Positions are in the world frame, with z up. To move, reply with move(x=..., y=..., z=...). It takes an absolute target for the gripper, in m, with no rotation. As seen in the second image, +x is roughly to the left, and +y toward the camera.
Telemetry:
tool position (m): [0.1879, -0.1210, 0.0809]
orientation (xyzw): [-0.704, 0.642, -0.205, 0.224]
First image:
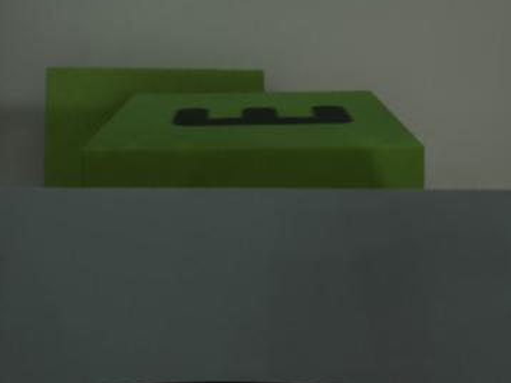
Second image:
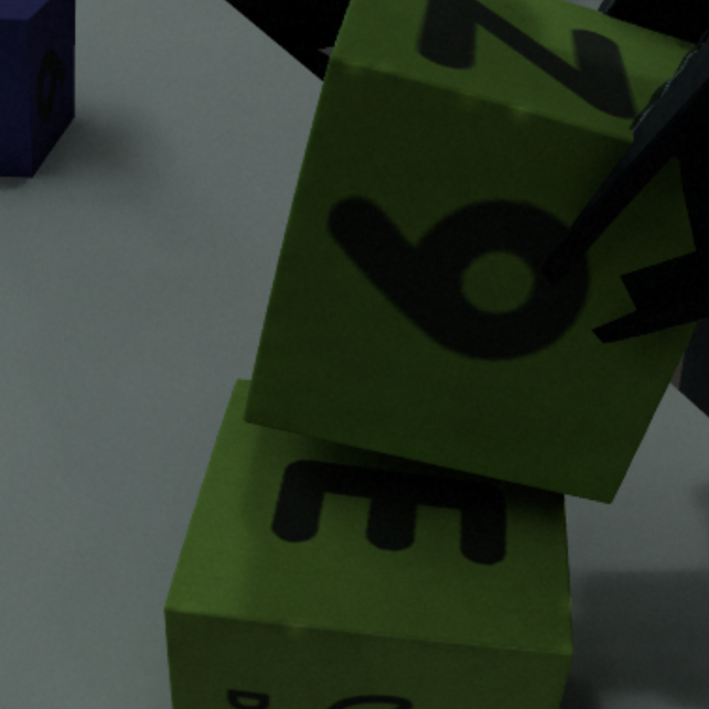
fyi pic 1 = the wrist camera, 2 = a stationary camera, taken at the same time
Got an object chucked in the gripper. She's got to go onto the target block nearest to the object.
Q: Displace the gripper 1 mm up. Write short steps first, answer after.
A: Now at [0.1879, -0.1210, 0.0809]
Move by [0.0000, 0.0000, 0.0010]
x: 0.1879 + 0.0000 = 0.1879
y: -0.1210 + 0.0000 = -0.1210
z: 0.0809 + 0.0010 = 0.0819
Final answer: move(x=0.1879, y=-0.1210, z=0.0819)

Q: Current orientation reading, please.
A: [-0.704, 0.642, -0.205, 0.224]
